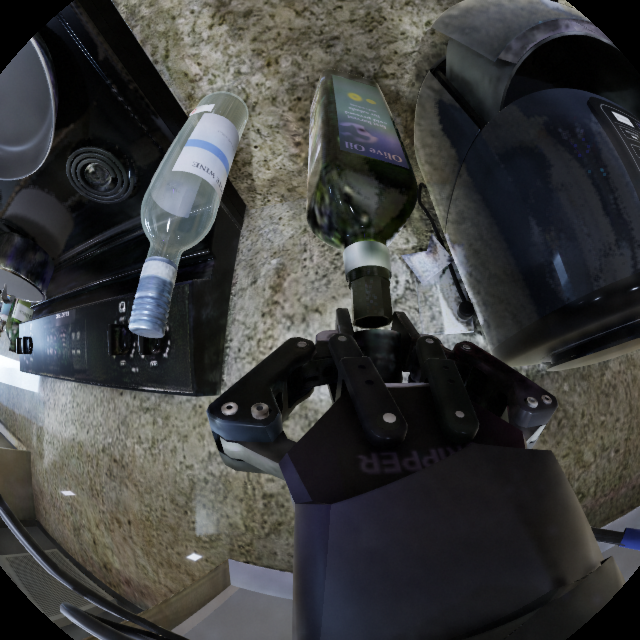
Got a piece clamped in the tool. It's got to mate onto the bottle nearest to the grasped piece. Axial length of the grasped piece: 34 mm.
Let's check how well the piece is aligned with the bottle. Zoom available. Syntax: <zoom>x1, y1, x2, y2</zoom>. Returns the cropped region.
<zoom>320, 270, 420, 370</zoom>
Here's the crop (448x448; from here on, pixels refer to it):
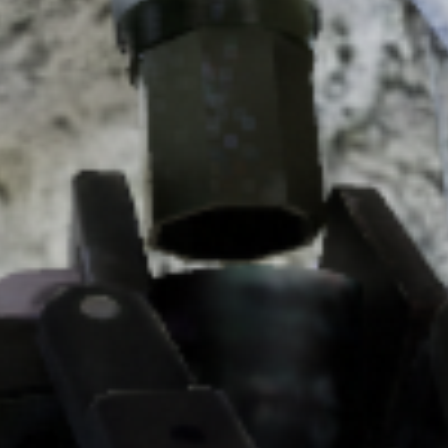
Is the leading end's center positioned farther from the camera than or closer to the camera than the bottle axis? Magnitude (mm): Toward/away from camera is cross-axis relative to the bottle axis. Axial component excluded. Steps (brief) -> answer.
Leading end at [243, 296], bottle at [235, 235]
Gap along the axis ≈ 11.1 mm
Pushed straight on, it lands at [238, 215]
Its miss has a component of 19.2 px closer to the camera
Scale that way ≈ 2.53 px/mm
Offset = 19.2 / 2.53 = 7.6 mm
So: Closer, 7.6 mm
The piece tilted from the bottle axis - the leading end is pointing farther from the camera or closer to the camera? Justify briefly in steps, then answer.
If it were straight, the piece would be seen about 73° from end-on
It's seen about 76° from end-on
Its rear end leans 76 - 73 = 3° farther from the camera, so its leading end points closer to the camera
So: Closer
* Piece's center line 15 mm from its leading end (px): [246, 412]
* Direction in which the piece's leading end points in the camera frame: [0.02, -0.95, 0.30]
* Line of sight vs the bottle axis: 71 deg
